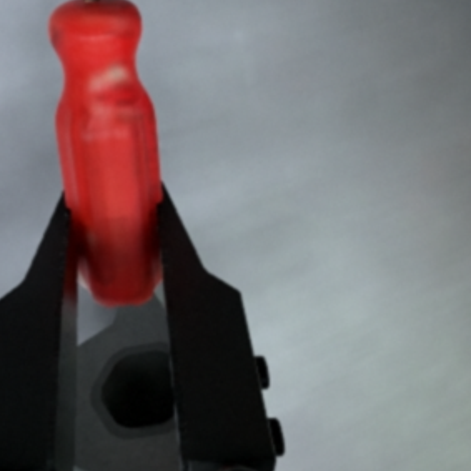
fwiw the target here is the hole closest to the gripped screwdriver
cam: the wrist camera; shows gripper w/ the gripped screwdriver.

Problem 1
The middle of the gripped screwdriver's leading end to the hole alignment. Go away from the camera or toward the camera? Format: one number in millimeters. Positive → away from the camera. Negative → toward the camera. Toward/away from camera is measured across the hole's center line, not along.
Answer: -0.2

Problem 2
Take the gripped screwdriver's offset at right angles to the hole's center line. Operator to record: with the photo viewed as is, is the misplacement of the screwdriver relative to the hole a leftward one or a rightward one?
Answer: Rightward

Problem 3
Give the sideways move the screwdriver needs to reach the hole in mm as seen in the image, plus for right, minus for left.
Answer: -1.7 mm

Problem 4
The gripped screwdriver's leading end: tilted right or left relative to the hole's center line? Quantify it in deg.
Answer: 8° left

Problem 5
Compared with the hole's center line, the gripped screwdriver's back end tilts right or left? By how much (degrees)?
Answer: 8° right

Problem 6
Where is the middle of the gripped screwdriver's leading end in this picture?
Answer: [123, 286]

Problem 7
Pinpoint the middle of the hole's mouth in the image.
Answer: [144, 386]

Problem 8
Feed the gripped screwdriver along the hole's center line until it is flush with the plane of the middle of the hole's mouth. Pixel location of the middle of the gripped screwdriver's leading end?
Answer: [150, 383]

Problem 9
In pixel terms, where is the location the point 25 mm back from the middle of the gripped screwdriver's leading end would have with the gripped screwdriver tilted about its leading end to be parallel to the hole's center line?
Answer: [98, 196]

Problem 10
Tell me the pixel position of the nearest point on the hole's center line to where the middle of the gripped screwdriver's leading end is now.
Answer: [116, 289]
